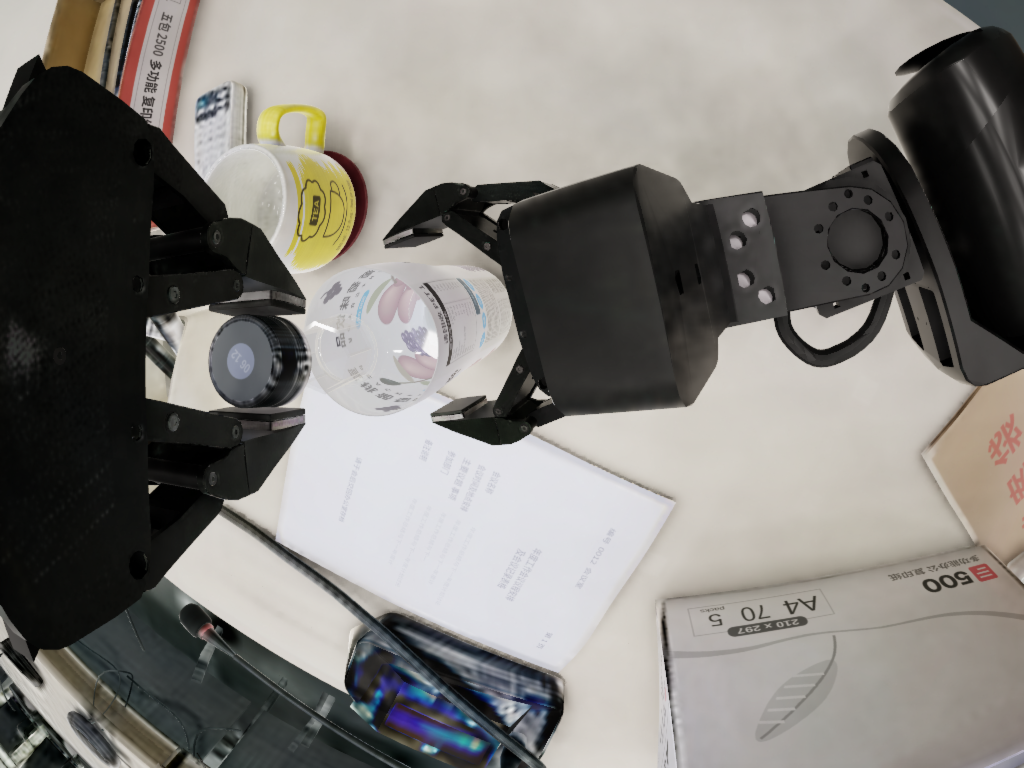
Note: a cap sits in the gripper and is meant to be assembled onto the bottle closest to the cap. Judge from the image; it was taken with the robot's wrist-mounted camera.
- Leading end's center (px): (274, 361)
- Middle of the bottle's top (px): (319, 358)
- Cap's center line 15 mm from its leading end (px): (250, 361)
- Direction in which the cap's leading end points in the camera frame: [0.11, -0.03, 0.99]
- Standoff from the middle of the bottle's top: 0.009 m
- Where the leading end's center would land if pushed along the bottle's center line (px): (288, 357)
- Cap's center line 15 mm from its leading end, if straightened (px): (247, 370)
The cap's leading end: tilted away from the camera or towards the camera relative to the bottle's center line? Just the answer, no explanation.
Away
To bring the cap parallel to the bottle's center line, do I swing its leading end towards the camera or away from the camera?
Towards
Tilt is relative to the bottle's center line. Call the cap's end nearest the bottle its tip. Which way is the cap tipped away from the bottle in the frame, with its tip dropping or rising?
dropping
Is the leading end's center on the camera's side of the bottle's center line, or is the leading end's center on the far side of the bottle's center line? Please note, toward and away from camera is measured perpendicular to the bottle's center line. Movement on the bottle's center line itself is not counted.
Far side
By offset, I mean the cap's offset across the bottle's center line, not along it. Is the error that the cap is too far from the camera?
Yes
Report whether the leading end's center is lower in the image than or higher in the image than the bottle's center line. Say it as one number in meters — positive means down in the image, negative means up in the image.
-0.004
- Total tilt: 12.7°
